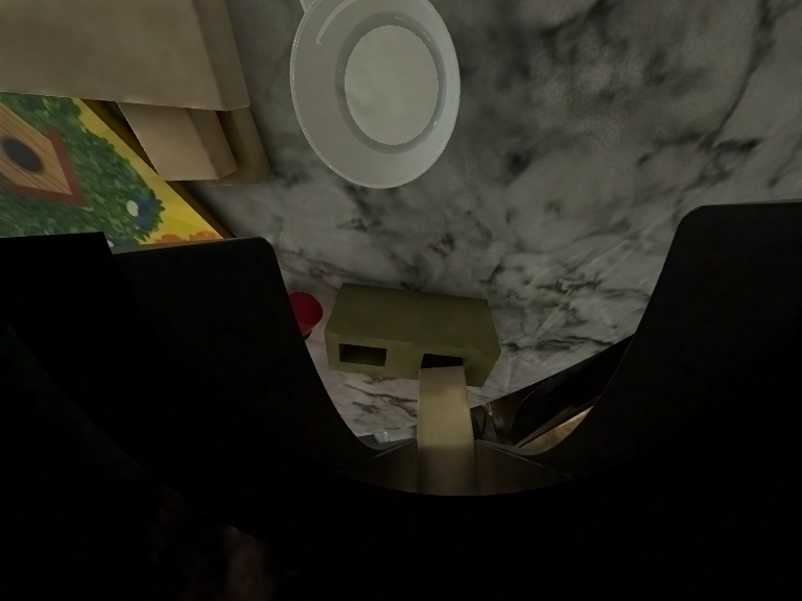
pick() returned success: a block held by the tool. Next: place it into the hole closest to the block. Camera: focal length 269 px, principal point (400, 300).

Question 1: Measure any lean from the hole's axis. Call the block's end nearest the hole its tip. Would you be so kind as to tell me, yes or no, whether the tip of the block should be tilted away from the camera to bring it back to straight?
No
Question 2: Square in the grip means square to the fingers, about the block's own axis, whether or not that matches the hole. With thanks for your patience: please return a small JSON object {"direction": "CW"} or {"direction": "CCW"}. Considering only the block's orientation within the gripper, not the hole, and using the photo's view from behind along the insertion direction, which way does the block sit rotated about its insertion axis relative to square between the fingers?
{"direction": "CCW"}
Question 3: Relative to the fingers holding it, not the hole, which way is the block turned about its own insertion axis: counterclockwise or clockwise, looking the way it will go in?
Counterclockwise
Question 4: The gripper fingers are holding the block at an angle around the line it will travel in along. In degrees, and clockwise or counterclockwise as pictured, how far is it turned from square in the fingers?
5 degrees, counterclockwise
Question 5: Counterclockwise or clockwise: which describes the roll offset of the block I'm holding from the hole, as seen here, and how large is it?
Counterclockwise, 17°.
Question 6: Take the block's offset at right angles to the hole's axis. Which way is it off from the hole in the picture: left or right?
Left
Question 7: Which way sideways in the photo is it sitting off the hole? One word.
left
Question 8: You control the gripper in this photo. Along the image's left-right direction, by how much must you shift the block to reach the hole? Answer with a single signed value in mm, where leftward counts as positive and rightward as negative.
-1.9 mm
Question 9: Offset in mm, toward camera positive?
-6.4 mm
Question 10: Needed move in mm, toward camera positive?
6.4 mm
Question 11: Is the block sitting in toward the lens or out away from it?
out
